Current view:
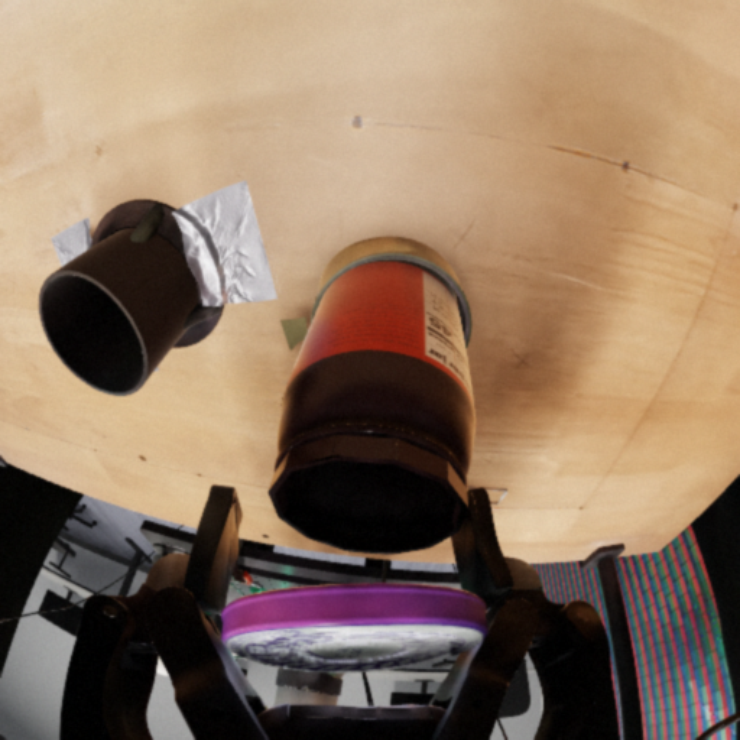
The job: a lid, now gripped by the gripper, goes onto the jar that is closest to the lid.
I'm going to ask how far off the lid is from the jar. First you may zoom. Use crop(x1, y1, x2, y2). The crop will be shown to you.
crop(80, 280, 540, 740)
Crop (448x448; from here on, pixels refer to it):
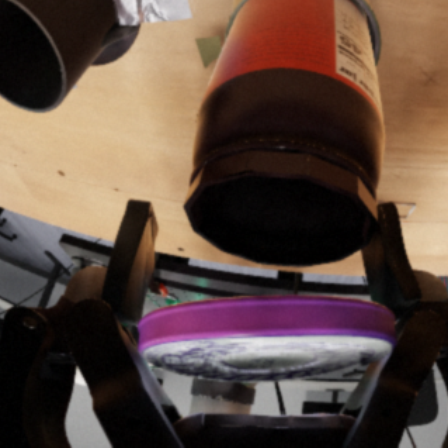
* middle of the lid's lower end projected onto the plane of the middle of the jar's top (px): (280, 229)
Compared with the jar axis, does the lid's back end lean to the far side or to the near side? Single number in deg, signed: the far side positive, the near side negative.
-3
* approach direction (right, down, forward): [0.10, -0.63, 0.77]
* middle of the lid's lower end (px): (267, 338)
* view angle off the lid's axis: 75 degrees
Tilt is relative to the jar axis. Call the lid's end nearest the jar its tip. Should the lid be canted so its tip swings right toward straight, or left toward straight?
Right
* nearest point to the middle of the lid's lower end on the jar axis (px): (264, 338)
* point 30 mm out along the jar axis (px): (266, 321)
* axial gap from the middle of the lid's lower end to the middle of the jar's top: 35 mm
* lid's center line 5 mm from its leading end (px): (268, 355)
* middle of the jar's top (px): (278, 229)
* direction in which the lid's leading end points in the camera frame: [-0.06, -0.60, 0.80]
